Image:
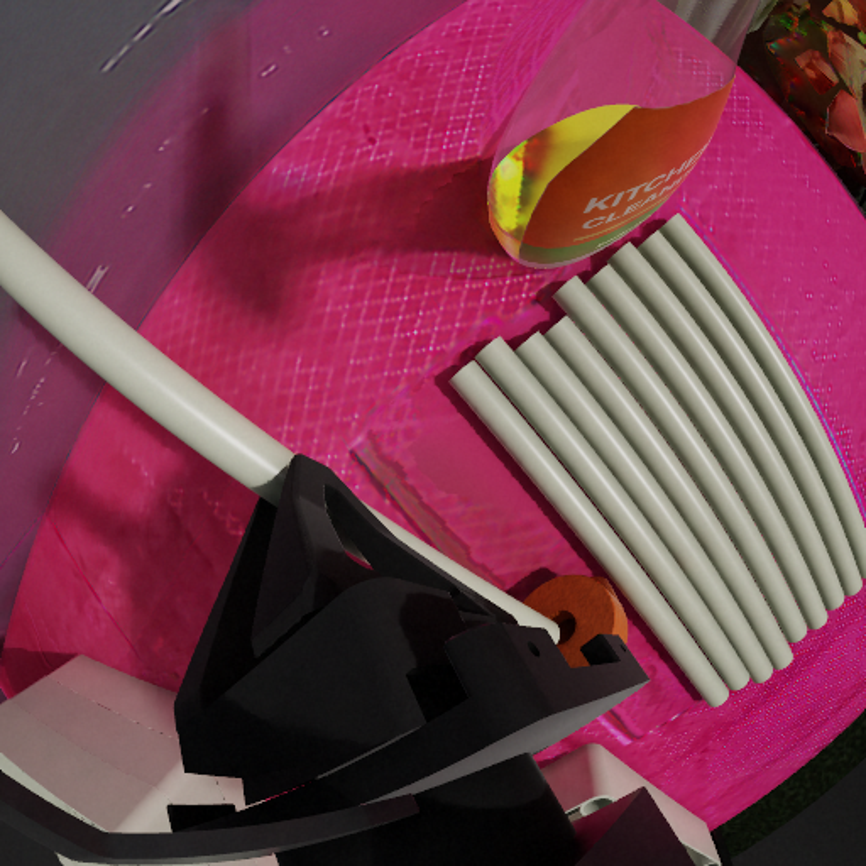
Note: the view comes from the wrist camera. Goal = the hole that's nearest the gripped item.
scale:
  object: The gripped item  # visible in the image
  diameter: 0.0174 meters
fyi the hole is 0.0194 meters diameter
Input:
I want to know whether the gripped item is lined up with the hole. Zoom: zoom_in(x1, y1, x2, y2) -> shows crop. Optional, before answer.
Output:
zoom_in(460, 570, 630, 740)
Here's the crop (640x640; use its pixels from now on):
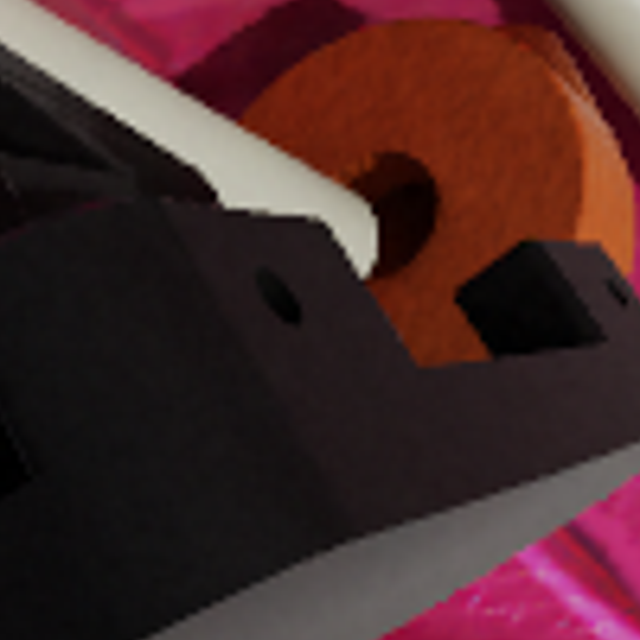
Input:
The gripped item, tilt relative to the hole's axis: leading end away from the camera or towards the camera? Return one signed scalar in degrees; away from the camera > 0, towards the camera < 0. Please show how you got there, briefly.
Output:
If it were straight, the gripped item would be seen about 36° from end-on
It's seen about 39° from end-on
Its tail end leans 39 - 36 = 3° away from the camera, so its leading end points towards the camera
So: -3
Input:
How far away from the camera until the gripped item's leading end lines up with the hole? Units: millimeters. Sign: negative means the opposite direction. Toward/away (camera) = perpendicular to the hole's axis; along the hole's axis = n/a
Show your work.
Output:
Leading end at [320, 251], hole at [373, 216]
Gap along the axis ≈ 9.3 mm
Pushed straight in, it lands at [353, 273]
Its miss has a component of 17.9 px towards the camera
Scale that way ≈ 5.96 px/mm
Offset = 17.9 / 5.96 = 3.0 mm
So: +3.0
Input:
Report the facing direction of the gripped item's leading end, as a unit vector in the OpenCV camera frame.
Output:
[0.70, 0.58, 0.41]
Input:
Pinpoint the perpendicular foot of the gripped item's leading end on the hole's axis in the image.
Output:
[341, 192]
